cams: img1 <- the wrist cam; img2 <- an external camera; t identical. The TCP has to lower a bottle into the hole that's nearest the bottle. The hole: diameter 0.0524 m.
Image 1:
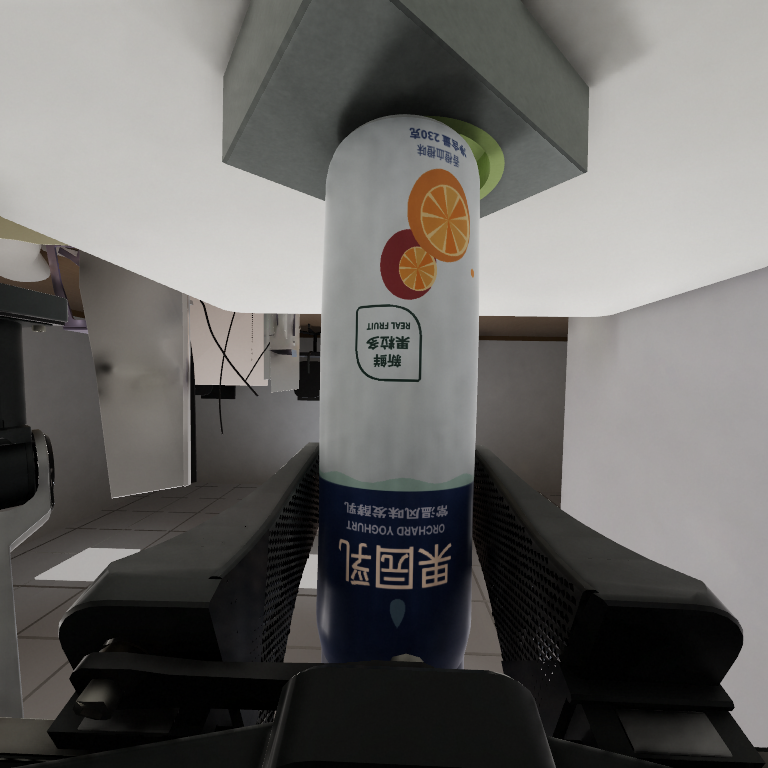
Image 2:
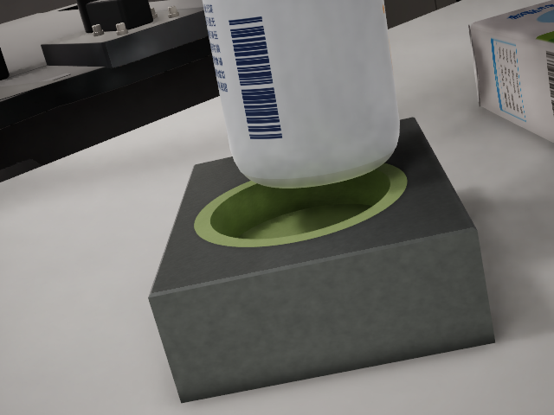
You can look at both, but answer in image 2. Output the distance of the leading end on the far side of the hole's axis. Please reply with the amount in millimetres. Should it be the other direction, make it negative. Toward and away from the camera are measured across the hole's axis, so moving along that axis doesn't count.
13.4
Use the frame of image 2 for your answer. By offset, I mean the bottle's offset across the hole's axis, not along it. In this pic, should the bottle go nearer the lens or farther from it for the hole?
Nearer
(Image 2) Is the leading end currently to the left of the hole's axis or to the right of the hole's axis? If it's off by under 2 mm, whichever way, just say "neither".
right
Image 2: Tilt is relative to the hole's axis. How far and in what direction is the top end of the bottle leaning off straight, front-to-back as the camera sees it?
2.9° away from the camera
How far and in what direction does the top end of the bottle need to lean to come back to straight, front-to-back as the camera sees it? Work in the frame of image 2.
2.9° toward the camera
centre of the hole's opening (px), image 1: (417, 178)
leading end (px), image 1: (402, 164)
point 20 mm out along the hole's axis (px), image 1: (416, 231)
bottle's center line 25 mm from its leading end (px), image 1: (401, 236)
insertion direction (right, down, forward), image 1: [0.02, -1.00, -0.01]
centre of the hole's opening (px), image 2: (299, 199)
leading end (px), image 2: (319, 168)
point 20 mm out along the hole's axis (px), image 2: (283, 133)
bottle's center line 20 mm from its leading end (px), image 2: (309, 102)
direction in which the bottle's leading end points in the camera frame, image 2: [0.17, 0.94, 0.29]
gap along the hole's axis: 3.5 mm
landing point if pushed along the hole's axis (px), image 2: (321, 178)
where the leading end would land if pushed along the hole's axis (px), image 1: (402, 153)
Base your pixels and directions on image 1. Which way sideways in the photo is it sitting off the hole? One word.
left
